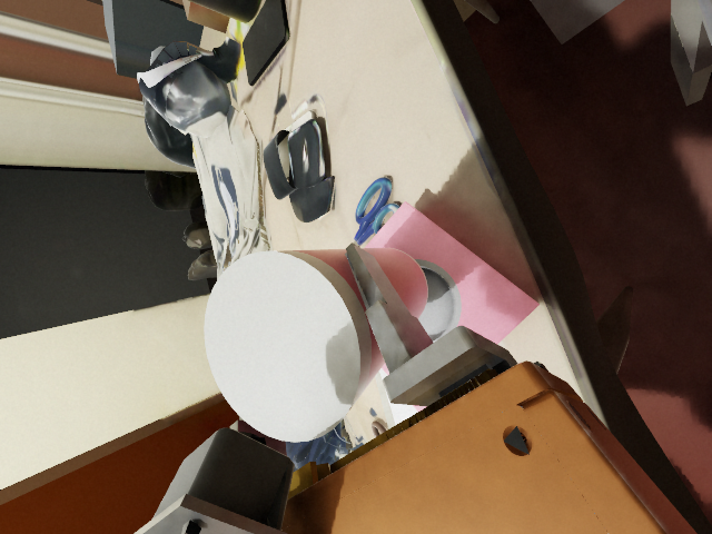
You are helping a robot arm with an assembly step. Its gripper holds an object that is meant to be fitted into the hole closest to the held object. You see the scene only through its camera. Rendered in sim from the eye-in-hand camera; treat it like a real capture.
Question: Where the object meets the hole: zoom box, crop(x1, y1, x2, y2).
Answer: crop(200, 60, 530, 390)
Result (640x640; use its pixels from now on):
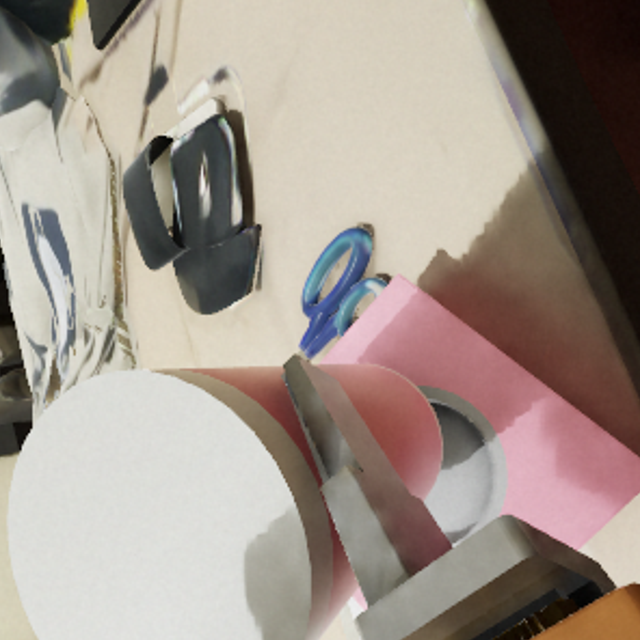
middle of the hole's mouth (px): (412, 472)
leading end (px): (359, 444)
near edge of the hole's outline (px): (491, 495)
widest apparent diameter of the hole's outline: 156 px
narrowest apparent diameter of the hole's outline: 152 px
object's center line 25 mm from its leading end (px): (343, 453)
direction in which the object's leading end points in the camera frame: [0.39, -0.07, 0.92]
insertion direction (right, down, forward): [0.42, 0.18, 0.89]

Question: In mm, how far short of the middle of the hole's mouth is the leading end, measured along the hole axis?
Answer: Unclear when looking along the axis: roughly 5 to 35 mm. A side view would settle it.
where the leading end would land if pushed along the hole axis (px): (378, 450)
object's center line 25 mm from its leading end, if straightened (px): (341, 438)
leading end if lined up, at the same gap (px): (396, 469)

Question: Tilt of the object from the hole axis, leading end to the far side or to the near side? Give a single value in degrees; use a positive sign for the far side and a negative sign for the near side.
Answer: 5.3

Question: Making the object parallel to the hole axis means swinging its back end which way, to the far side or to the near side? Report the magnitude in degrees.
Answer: 5.3° to the far side

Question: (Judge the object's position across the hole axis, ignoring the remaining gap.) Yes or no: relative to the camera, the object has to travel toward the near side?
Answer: Yes

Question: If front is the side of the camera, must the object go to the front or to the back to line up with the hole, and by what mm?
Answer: To the front, 20.7 mm.

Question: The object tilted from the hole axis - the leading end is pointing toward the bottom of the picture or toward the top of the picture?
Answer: up

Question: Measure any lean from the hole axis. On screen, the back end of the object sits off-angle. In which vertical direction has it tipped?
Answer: Down

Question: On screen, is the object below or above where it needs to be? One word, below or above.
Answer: above

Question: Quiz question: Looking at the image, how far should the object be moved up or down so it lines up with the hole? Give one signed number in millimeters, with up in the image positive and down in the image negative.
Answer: -6.6 mm
